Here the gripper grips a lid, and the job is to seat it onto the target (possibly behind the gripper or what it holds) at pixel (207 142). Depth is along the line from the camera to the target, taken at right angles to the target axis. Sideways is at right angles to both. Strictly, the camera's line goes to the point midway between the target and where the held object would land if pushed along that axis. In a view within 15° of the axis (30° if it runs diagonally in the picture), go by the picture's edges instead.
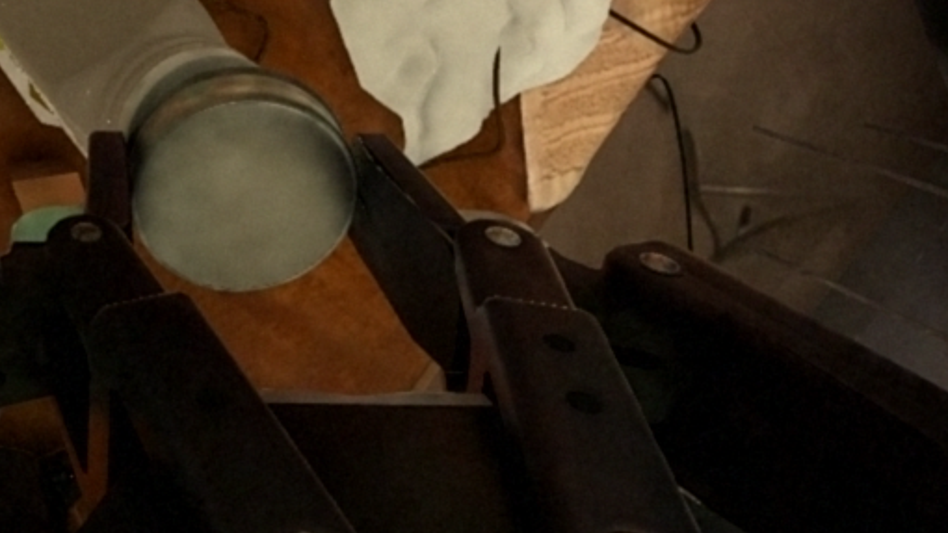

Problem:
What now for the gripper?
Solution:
Tilt the lid's rear end 19° toward the top of the picture and 10° further from the camera, pivoting on its leading end. Then push it straight on.
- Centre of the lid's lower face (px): [234, 166]
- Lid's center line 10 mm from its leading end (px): [243, 196]
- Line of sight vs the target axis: 37°
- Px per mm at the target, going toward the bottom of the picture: 4.7
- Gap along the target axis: 12 mm
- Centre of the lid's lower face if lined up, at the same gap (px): [236, 165]
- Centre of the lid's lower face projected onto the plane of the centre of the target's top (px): [206, 142]
